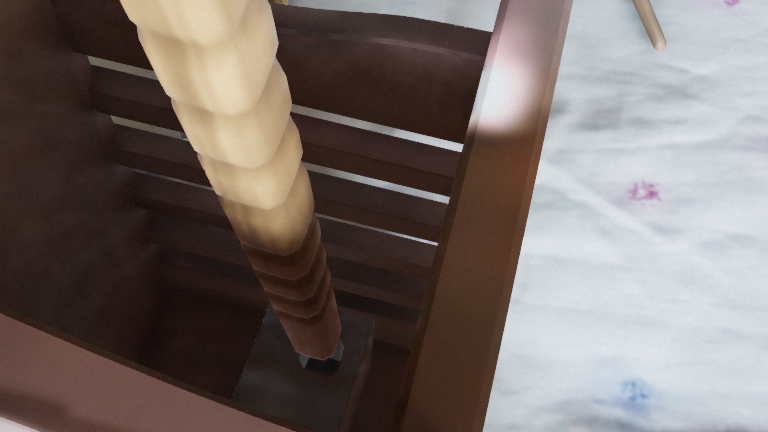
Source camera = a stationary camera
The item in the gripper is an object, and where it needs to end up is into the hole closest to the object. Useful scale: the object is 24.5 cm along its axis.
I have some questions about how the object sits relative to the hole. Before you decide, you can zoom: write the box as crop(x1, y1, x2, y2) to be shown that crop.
crop(210, 172, 470, 432)
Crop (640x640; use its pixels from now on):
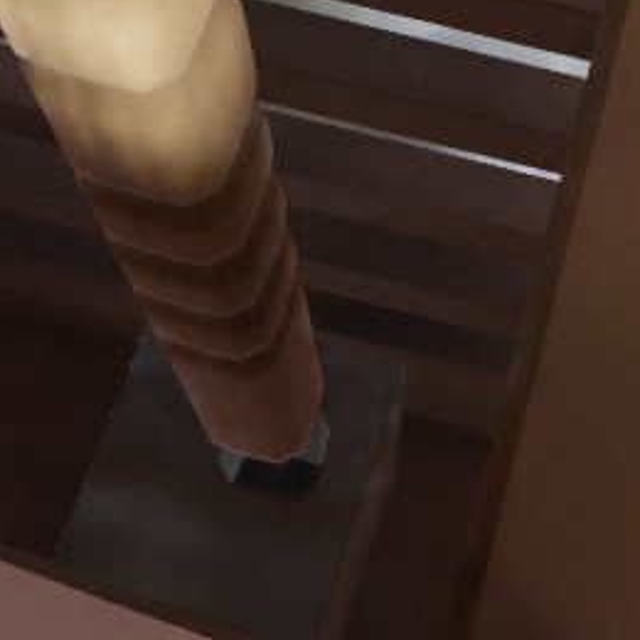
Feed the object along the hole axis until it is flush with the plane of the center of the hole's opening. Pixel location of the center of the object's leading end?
(270, 554)
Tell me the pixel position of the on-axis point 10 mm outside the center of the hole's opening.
(272, 401)
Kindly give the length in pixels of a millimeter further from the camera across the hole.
12.1
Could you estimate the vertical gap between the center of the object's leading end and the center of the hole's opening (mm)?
33.0 mm
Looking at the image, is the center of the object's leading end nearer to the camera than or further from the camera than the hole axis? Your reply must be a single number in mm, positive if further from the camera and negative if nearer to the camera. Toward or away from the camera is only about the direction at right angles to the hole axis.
-8.7
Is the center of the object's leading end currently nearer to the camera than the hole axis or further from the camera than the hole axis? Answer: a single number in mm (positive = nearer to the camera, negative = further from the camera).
8.7
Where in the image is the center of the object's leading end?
(263, 405)
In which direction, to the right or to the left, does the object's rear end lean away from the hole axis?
left
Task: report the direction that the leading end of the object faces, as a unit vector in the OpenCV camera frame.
[0.00, 0.33, 0.94]
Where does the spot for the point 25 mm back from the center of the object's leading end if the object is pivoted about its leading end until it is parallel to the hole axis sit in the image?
(254, 243)
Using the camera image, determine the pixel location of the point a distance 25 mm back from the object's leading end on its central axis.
(229, 308)
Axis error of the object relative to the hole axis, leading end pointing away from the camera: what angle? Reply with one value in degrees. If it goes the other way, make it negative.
8
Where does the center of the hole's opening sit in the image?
(274, 446)
